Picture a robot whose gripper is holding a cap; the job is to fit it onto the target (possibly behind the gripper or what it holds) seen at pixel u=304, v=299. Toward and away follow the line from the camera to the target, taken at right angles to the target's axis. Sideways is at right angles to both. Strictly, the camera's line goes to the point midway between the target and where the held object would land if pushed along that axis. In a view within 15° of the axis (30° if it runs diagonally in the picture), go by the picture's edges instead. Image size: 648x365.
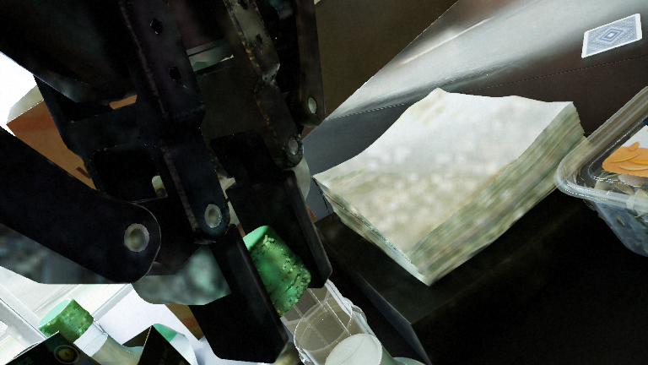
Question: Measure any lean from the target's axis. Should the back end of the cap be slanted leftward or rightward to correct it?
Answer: It should be slanted rightward.
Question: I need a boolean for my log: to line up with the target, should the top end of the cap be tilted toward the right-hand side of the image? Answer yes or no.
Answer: yes
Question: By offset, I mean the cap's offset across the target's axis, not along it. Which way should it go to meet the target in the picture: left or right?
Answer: Right
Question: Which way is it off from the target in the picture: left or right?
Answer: Left
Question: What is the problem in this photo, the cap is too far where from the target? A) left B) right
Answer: A
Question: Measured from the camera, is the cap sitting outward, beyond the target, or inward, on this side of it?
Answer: Inward
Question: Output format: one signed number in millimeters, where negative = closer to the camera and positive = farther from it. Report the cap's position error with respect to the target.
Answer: -6
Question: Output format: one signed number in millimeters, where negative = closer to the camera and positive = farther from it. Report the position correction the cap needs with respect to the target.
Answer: 6
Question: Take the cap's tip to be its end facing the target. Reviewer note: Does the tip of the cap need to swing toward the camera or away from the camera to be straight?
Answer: The tip needs to swing 13° away from the camera.
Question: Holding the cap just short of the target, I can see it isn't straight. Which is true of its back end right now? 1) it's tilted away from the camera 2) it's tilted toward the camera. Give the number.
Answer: 1
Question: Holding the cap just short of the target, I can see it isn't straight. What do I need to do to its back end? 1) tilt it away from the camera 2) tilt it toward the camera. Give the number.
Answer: 2
